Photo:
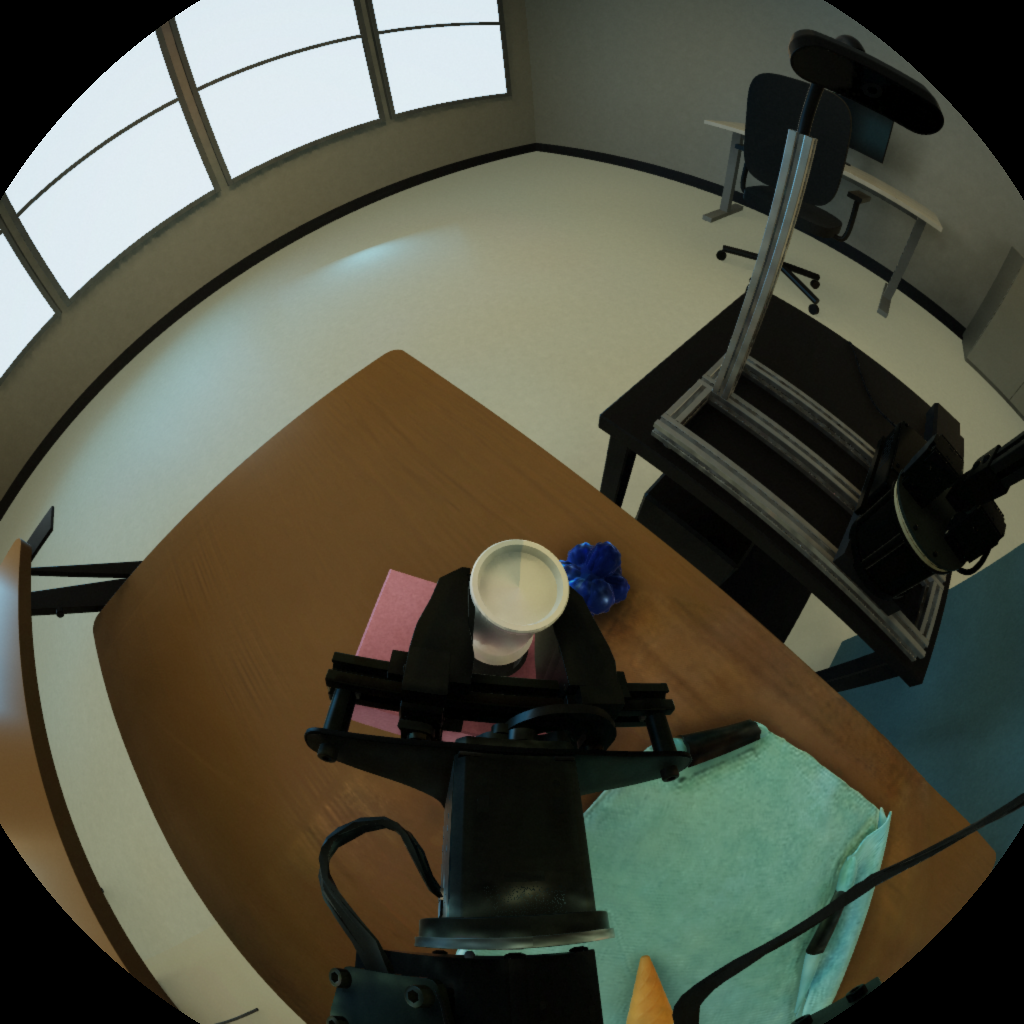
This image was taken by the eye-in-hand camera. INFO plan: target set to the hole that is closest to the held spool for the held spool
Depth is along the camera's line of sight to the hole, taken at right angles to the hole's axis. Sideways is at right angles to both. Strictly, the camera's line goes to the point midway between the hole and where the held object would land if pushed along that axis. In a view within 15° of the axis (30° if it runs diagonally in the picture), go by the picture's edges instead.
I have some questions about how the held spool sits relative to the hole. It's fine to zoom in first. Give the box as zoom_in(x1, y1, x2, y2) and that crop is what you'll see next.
zoom_in(430, 530, 640, 740)
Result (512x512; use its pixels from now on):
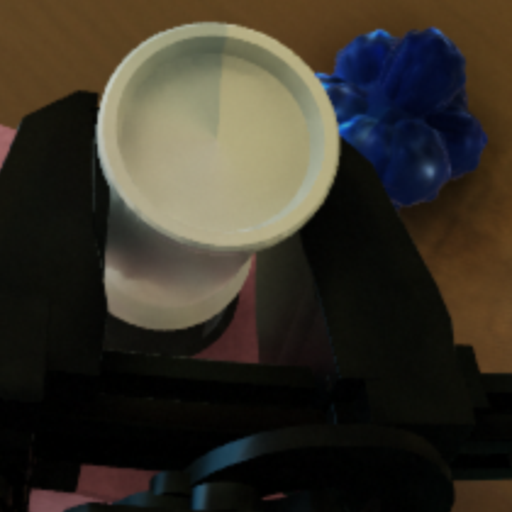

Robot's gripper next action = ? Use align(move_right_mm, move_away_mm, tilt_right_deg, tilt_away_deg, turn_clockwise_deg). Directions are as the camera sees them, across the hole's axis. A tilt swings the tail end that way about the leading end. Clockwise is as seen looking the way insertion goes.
align(-0.3, -0.5, 0, 15, 0)
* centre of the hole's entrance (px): [144, 272]
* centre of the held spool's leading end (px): [161, 242]
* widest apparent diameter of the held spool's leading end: 181 px
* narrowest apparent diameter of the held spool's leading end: 170 px
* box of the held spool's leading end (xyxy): [71, 157, 250, 330]
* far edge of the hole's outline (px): [177, 207]
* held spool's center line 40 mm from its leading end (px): [207, 158]
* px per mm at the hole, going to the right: 5.9
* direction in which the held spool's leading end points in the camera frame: [-0.18, 0.52, 0.84]
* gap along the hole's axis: 10.2 mm
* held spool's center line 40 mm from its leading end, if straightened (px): [237, 95]
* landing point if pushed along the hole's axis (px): [147, 270]
